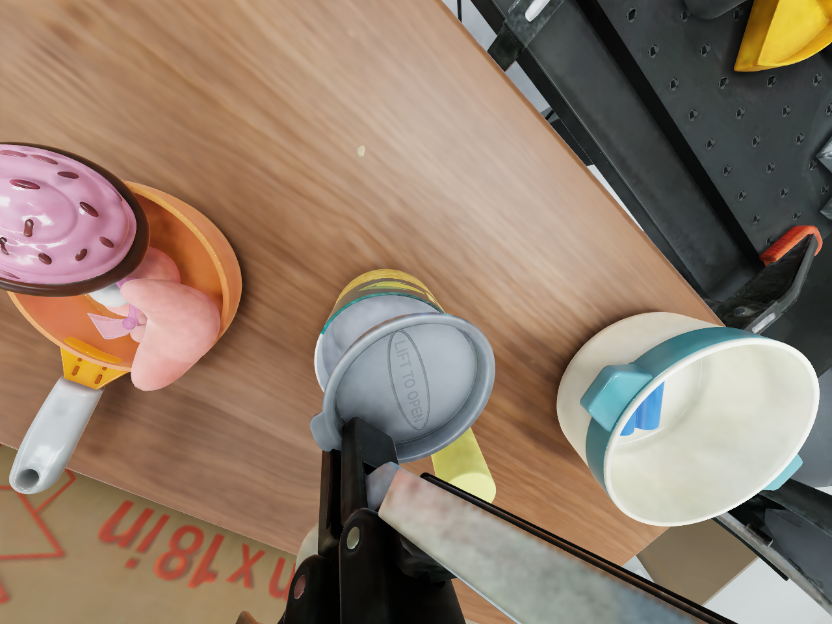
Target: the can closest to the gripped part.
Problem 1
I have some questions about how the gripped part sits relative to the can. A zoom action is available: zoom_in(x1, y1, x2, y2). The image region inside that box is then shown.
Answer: zoom_in(300, 180, 600, 480)
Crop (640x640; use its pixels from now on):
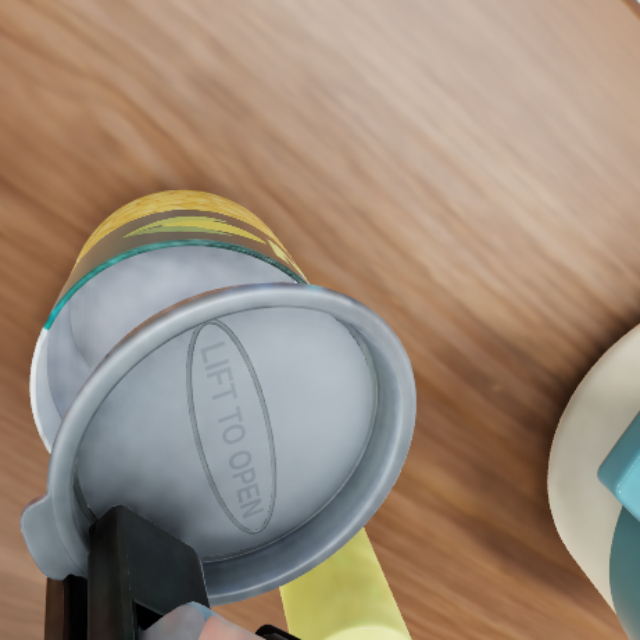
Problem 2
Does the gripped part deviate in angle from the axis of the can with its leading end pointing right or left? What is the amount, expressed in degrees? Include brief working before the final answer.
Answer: Leading end at (233, 432)
10 mm back along its center line: (251, 466)
If it were straight, that would be at (239, 464)
The difference has a component of 11.9 px right
At about 5.92 px/mm, that's 11.9 / 5.92 = 2.0 mm
Its tail end leans asin(2.0 / 10) = 12° that way, so its leading end points left
=> Left, 12°
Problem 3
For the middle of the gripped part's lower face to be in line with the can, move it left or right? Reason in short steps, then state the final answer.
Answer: Leading end at (233, 432), can at (191, 390)
Gap along the axis ≈ 16.4 mm
Pushed straight on, it lands at (226, 390)
Its miss has a component of 34.4 px right
Scale that way ≈ 4.85 px/mm
Offset = 34.4 / 4.85 = 7.1 mm
=> Left
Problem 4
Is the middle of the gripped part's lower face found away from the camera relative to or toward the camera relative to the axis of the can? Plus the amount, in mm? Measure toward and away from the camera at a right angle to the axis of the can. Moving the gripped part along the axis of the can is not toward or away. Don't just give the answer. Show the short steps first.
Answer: Leading end at (233, 432), can at (191, 390)
Gap along the axis ≈ 16.4 mm
Pushed straight on, it lands at (226, 390)
Its miss has a component of 4.0 px away from the camera
Scale that way ≈ 4.32 px/mm
Offset = 4.0 / 4.32 = 0.9 mm
=> Away, 0.9 mm
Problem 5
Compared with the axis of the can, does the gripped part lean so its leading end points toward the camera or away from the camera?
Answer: Toward
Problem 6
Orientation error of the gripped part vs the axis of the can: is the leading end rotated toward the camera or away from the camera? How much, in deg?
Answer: Toward, 6°
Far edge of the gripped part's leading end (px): (243, 552)
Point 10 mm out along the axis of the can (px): (193, 415)
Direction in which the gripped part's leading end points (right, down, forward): [-0.32, -0.38, 0.87]
